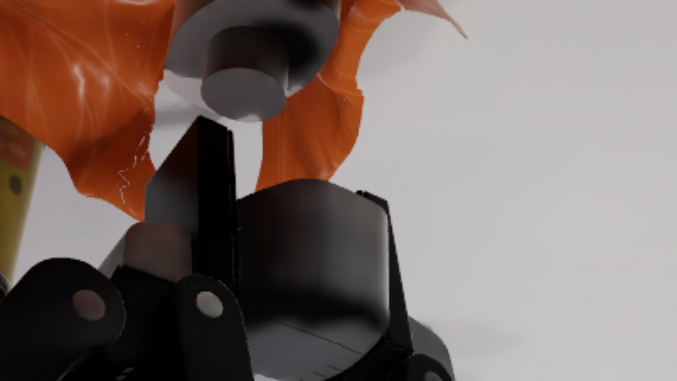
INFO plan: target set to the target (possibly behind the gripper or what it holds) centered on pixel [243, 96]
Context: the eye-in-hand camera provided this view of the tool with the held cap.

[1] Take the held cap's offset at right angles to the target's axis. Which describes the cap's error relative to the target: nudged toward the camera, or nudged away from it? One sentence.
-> It's nudged toward the camera.

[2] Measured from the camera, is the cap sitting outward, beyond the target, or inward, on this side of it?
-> Inward

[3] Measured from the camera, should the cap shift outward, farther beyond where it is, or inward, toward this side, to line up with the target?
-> Outward

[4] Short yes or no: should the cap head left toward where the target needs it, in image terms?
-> Yes

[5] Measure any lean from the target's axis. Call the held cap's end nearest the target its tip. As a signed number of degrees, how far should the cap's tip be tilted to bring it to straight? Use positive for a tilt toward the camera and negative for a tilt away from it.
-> +1.8°

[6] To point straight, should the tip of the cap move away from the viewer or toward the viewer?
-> toward

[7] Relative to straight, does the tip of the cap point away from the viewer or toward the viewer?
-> away
